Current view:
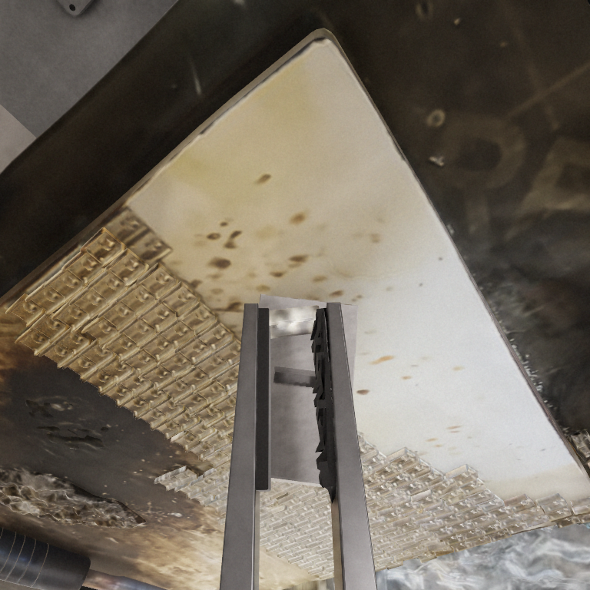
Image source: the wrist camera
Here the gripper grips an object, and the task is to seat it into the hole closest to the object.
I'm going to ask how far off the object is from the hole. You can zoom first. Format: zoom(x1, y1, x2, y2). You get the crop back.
zoom(240, 280, 370, 410)
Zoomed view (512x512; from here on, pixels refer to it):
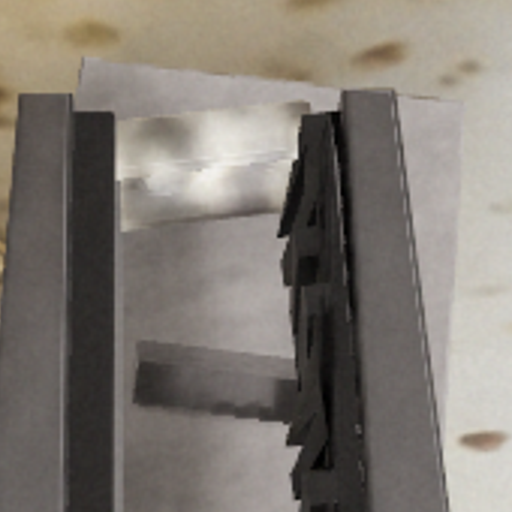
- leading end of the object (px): (206, 197)
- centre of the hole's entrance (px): (222, 382)
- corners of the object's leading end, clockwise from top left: (104, 182), (299, 159), (308, 212), (110, 236)
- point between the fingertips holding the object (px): (206, 153)
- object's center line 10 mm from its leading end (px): (207, 150)
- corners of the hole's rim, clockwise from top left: (136, 339), (317, 361), (310, 426), (127, 403)
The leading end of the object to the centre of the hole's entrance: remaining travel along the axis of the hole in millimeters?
Unclear when looking along the axis: roughly 23 to 41 mm. A side view would help.
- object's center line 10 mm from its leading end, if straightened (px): (208, 150)
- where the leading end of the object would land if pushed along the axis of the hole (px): (200, 318)
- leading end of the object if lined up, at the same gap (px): (233, 273)
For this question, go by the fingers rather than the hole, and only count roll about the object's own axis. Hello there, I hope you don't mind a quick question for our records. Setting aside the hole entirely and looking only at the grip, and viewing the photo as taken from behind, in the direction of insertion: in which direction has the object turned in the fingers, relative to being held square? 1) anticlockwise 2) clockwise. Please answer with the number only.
1
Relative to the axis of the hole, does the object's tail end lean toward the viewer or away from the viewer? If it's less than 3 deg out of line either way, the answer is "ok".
ok
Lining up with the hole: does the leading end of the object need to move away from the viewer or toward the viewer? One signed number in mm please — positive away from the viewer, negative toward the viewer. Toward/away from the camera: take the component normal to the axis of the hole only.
-6.2
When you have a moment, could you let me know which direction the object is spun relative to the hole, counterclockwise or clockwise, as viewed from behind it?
Counterclockwise
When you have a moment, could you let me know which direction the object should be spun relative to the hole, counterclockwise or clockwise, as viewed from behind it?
Clockwise
